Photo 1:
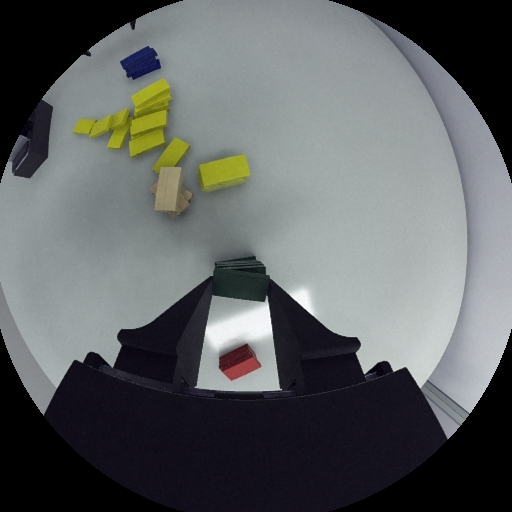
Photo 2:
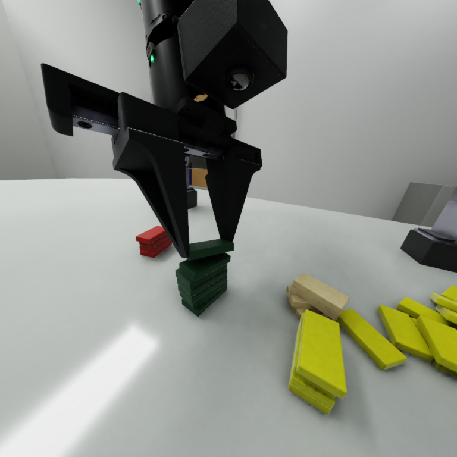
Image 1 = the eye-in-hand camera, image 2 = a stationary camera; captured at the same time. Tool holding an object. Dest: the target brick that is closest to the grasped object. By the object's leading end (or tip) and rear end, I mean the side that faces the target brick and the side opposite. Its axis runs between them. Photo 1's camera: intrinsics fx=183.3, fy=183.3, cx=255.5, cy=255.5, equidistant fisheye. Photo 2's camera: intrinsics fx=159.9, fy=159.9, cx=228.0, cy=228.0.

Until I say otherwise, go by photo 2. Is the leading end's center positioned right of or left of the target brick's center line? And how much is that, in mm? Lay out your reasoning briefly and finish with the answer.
Leading end at [207, 251], target brick at [206, 258]
Gap along the axis ≈ 7.1 mm
Pushed straight on, it lands at [207, 258]
Its miss has a component of 0.7 px right
Scale that way ≈ 1.15 px/mm
Offset = 0.7 / 1.15 = 0.6 mm
Answer: right, 0.6 mm

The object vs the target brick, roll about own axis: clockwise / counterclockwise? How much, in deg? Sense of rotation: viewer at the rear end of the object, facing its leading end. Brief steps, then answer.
Across its leading end, its midline runs from [184, 256] to [227, 247]
Matched to the target brick, that would run from [186, 258] to [224, 246]
So it's rolled about 11° clockwise
Answer: clockwise, 11°

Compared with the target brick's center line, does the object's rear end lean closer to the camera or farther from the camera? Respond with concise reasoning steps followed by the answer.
If it were straight, the object would be seen about 59° from end-on
It's seen about 73° from end-on
Its rear end leans 73 - 59 = 14° farther from the camera, so its leading end points closer to the camera
Answer: farther

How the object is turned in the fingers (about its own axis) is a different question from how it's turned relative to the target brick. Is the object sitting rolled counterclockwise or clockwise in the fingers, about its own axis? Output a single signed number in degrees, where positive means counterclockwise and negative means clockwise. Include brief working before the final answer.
Across its leading end, its midline runs from [184, 256] to [227, 247]
Square in the fingers, that would run from [185, 257] to [225, 247]
So it's rolled about 6° clockwise
Answer: -6

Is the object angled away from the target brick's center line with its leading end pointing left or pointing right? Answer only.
right

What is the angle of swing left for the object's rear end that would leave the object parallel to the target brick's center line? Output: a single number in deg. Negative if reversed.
-3
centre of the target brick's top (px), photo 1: [240, 281]
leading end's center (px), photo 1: [240, 283]
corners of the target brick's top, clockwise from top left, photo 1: [213, 269], [265, 266], [265, 291], [215, 295]
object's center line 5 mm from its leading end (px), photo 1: [240, 286]
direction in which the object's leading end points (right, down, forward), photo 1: [-0.06, -0.36, 0.93]
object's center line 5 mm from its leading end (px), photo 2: [207, 246]
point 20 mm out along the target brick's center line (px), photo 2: [207, 238]
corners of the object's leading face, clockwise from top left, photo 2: [179, 253], [220, 245], [234, 250], [189, 260]
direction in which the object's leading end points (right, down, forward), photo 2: [0.00, 0.99, 0.16]
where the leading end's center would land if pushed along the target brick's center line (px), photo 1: [239, 280]
